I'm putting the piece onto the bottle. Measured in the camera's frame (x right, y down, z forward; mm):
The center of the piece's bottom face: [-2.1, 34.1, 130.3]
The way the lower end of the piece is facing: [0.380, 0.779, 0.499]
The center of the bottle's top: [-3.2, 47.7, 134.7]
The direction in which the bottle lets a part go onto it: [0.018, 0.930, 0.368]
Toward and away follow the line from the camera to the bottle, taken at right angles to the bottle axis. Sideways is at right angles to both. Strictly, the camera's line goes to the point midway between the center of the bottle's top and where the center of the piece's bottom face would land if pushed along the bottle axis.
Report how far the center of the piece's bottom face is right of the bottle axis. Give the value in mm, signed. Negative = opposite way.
1.4
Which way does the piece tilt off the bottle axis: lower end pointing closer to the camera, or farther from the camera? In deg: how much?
Farther, 10°
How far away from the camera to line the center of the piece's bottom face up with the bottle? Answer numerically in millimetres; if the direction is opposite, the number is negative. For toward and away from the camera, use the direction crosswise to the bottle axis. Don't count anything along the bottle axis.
-0.8
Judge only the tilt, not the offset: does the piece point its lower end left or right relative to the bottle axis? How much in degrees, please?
Right, 22°
